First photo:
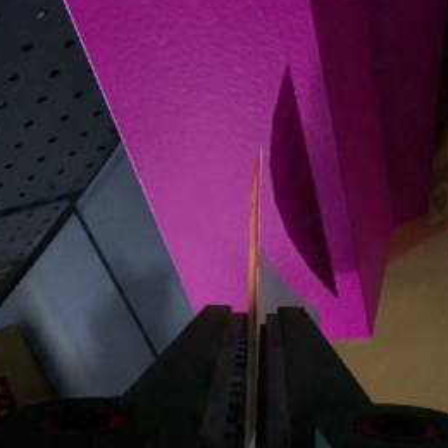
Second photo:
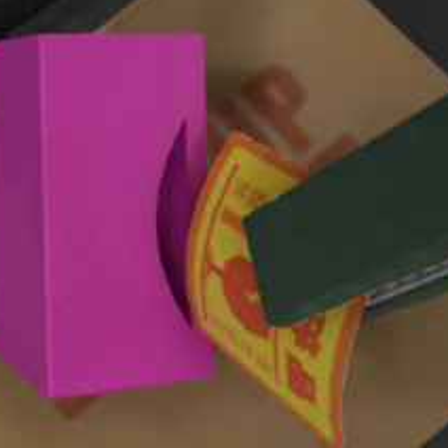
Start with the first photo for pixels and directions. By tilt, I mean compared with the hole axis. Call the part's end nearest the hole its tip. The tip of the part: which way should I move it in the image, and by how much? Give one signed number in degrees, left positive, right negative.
-16°

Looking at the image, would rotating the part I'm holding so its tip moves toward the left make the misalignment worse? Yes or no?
Yes

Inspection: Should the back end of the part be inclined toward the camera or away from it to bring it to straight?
The back end should be inclined 13° toward the camera.
